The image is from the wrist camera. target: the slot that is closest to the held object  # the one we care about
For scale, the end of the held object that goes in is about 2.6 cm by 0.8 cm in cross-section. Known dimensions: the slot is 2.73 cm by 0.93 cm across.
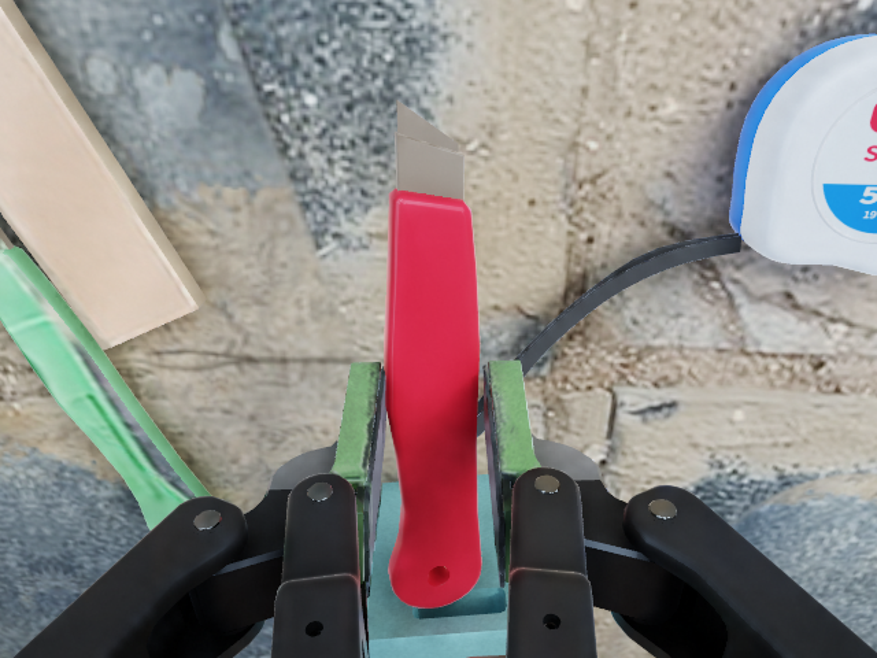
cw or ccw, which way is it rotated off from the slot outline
ccw
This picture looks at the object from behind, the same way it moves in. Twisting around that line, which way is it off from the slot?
Counterclockwise.
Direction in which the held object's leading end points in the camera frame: [0.02, 0.87, 0.49]
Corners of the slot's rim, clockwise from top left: [413, 594], [504, 586], [507, 612], [412, 619]
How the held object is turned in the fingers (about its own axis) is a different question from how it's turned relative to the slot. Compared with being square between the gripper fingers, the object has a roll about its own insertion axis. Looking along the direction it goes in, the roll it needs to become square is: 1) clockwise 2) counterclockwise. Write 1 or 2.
1
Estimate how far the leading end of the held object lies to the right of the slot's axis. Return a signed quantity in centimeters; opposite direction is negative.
-0.66
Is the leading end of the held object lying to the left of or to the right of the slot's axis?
Left
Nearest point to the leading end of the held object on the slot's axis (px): [458, 595]
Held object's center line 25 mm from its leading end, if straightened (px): [425, 533]
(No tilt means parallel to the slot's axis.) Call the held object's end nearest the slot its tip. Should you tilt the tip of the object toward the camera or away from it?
toward
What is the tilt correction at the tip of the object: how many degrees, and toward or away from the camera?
3.9° toward the camera
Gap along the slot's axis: 0.29 cm
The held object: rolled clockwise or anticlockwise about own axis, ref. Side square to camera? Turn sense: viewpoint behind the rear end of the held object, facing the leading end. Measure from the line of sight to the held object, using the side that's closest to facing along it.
Anticlockwise
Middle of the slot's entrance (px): [459, 602]
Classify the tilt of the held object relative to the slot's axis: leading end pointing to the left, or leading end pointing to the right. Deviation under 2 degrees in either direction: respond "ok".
Left
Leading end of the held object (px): [435, 599]
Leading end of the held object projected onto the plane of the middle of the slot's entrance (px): [437, 606]
